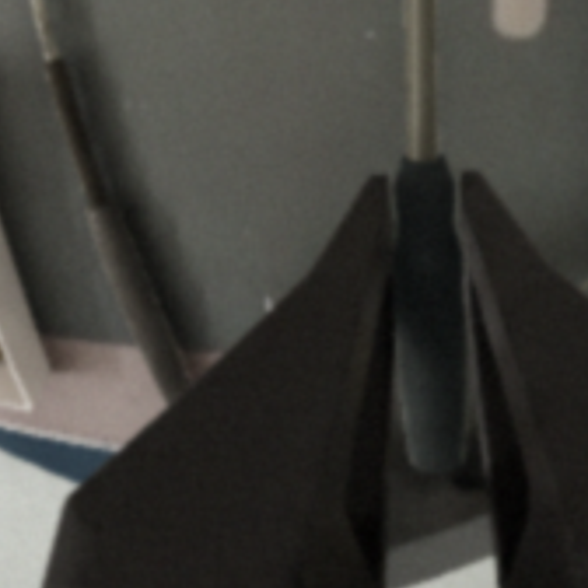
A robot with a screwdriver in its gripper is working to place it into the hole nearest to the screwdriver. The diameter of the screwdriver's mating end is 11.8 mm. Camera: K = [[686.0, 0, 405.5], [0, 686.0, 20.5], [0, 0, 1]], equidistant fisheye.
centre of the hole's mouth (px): [473, 463]
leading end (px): [437, 462]
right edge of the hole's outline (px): [509, 462]
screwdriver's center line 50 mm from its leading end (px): [429, 238]
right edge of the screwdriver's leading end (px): [462, 462]
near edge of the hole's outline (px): [474, 490]
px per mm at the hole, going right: 5.2
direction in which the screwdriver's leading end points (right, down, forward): [0.05, 0.99, 0.10]
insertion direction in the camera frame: [0.05, 0.97, 0.25]
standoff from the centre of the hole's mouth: 1 mm
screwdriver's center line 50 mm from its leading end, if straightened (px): [430, 260]
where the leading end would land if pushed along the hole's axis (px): [437, 465]
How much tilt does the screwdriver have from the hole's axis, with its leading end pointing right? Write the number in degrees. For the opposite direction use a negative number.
0
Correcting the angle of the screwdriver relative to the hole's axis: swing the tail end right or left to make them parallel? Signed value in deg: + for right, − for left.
0
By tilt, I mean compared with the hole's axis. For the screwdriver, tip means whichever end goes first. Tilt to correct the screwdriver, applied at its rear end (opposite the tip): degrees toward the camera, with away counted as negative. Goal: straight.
9°
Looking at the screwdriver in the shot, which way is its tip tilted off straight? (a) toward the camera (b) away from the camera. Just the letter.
a
